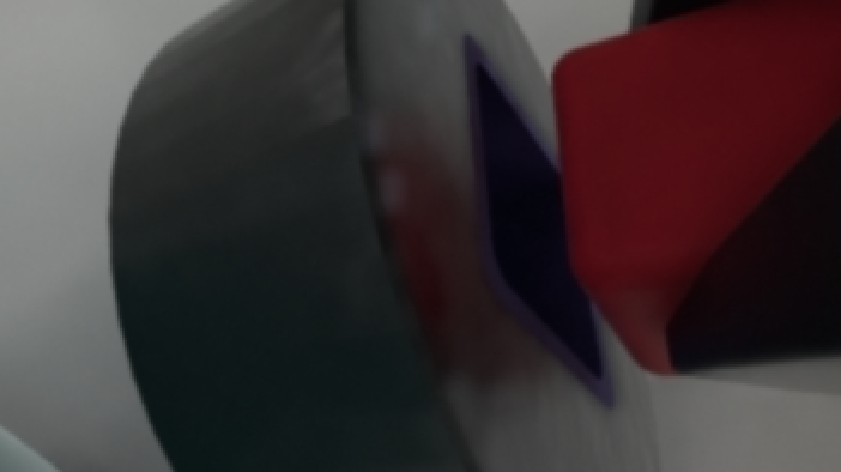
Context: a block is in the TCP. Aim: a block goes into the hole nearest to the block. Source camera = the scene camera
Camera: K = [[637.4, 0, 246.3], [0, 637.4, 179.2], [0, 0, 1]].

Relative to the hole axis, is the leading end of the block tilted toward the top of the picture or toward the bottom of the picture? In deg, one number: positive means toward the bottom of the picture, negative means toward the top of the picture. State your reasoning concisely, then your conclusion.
Leading end at [591, 219]
10 mm back along its center line: [711, 200]
If it were straight, that would be at [708, 190]
The difference has a component of 10.7 px toward the bottom of the picture
At about 11.28 px/mm, that's 10.7 / 11.28 = 0.9 mm
Its tail end leans asin(0.9 / 10) = 5° that way, so its leading end points toward the top of the picture
=> -5
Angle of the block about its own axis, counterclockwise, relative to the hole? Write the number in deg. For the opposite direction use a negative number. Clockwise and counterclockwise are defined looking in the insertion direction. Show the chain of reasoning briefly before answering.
Across its leading end, its midline runs from [578, 122] to [606, 337]
Matched to the hole, that would run from [580, 126] to [604, 334]
So it's rolled about 3° counterclockwise
=> 3
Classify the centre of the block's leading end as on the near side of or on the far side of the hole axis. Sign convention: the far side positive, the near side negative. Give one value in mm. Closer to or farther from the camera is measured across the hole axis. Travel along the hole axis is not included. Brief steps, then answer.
Leading end at [591, 219], hole at [540, 219]
Gap along the axis ≈ 5.0 mm
Pushed straight in, it lands at [540, 231]
Its miss has a component of 3.5 px to the near side
Scale that way ≈ 2.47 px/mm
Offset = 3.5 / 2.47 = 1.4 mm
=> -1.4
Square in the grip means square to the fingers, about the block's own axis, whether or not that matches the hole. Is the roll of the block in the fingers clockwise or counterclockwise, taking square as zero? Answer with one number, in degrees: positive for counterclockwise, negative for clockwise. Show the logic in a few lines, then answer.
Across its leading end, its midline runs from [578, 122] to [606, 337]
Square in the fingers, that would run from [579, 124] to [605, 336]
So it's rolled about 1° counterclockwise
=> 1
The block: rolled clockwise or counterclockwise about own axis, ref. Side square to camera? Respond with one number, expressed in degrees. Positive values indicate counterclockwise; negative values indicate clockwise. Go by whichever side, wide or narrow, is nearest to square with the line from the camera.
-29
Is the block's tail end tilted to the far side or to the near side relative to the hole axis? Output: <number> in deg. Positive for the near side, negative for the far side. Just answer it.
-1
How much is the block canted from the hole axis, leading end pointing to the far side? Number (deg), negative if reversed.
-1
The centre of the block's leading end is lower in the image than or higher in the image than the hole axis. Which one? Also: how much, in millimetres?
lower, 1.3 mm
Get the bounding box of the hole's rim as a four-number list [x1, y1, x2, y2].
[473, 51, 606, 388]
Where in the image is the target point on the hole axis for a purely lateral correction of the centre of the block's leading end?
[589, 206]
